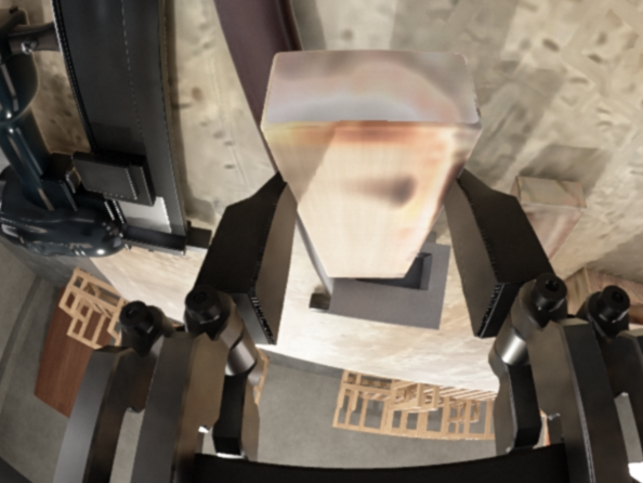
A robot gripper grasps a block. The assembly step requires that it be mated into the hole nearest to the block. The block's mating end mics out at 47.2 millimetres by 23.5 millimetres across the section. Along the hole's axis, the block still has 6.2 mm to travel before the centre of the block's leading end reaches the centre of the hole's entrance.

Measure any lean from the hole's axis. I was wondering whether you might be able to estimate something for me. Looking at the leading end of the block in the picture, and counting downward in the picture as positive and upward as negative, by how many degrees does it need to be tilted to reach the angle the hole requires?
-10°

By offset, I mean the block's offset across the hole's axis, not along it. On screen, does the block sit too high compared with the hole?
Yes

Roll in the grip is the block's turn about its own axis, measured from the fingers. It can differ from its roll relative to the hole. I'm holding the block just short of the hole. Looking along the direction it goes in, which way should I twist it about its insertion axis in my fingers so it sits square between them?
Counterclockwise

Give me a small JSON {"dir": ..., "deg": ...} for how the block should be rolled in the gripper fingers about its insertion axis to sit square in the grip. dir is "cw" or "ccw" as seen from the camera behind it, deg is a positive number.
{"dir": "ccw", "deg": 2}

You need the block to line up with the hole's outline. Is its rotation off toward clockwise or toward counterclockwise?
It's off toward counterclockwise.

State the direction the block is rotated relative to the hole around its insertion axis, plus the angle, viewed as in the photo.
counterclockwise, 9°
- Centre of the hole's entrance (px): (393, 267)
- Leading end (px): (366, 259)
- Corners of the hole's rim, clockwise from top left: (359, 242), (433, 253), (427, 291), (353, 280)
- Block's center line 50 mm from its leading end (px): (367, 235)
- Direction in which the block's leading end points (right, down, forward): [0.06, 0.39, 0.92]
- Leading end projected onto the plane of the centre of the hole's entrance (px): (366, 260)
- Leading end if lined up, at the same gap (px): (394, 266)
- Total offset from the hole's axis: 18 mm
